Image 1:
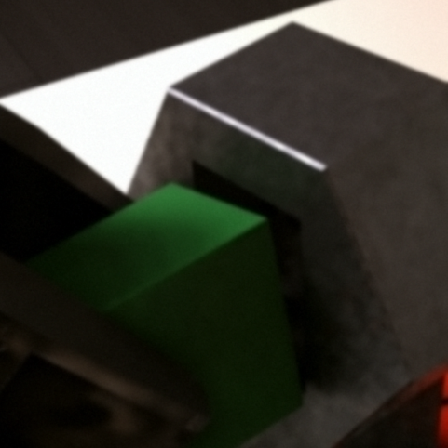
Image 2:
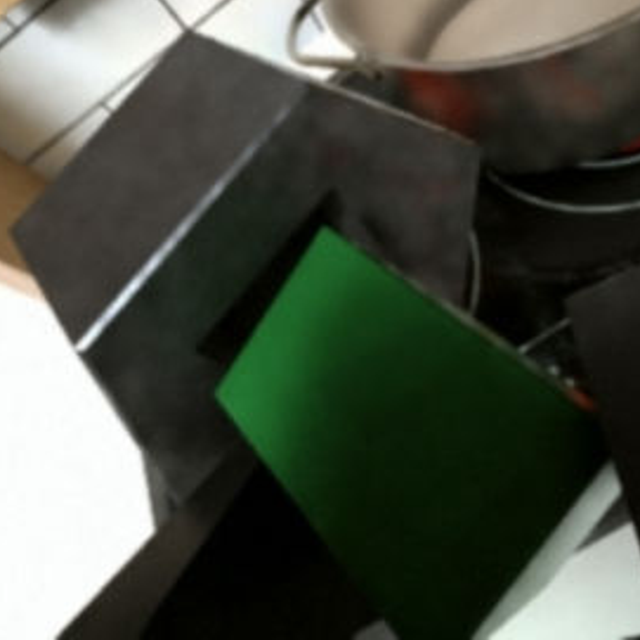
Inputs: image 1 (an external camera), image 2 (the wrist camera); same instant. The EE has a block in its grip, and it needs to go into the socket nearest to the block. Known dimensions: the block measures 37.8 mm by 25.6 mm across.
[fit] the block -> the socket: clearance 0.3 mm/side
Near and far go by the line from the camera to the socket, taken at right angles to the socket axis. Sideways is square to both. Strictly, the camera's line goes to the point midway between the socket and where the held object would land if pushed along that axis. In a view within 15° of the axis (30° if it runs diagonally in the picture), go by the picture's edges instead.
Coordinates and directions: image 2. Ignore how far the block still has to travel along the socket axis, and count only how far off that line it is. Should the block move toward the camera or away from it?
toward
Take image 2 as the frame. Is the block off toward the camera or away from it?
away
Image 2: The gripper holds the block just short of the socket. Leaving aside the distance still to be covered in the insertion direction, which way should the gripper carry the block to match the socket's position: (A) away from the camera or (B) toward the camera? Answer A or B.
B
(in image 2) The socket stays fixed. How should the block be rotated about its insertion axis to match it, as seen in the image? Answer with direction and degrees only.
clockwise 11 degrees
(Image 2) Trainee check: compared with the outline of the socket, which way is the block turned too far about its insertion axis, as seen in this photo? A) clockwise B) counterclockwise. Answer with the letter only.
B
